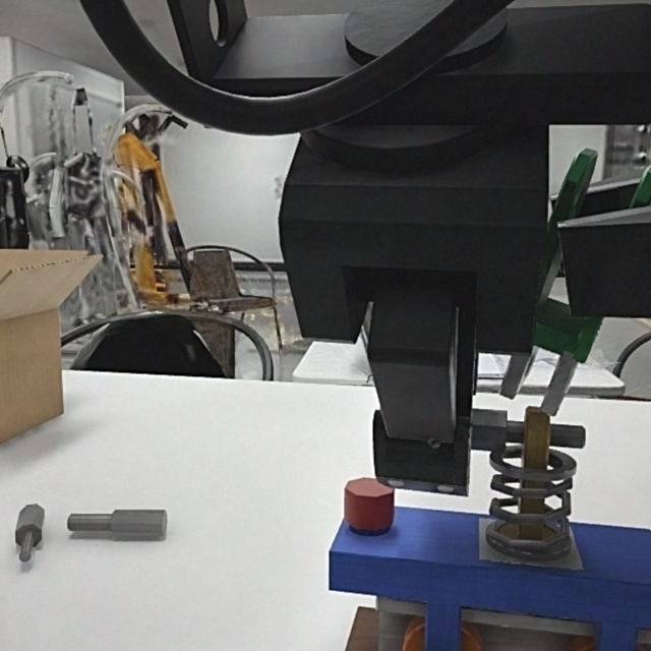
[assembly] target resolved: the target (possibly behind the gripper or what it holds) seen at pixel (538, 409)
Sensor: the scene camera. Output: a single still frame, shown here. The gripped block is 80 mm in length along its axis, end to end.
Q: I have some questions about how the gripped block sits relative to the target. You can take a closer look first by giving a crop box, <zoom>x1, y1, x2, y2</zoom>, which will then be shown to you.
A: <zoom>480, 300, 640, 460</zoom>
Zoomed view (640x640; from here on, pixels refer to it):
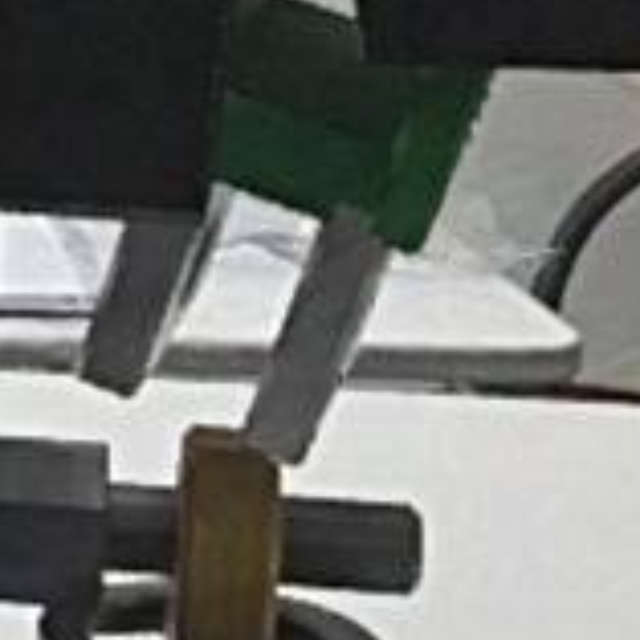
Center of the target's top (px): (231, 437)
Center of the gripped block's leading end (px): (215, 366)
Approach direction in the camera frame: [-0.01, 0.99, 0.16]
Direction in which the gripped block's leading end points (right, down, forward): [-0.19, 0.88, 0.43]
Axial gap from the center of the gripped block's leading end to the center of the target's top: 7 mm
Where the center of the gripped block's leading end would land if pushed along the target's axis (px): (211, 446)
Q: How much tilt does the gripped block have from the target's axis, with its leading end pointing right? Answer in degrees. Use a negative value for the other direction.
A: -15
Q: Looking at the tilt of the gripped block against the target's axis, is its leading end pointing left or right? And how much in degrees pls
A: Left, 15 degrees
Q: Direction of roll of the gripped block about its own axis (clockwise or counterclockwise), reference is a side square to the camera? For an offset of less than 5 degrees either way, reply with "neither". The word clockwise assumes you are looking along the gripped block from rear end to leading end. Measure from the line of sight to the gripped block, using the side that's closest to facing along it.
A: neither
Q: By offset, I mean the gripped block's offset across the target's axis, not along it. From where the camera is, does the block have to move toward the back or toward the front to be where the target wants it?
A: back
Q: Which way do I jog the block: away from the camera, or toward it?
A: away
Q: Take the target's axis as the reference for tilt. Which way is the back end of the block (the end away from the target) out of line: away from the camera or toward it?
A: Toward it
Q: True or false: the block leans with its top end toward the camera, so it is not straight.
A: True
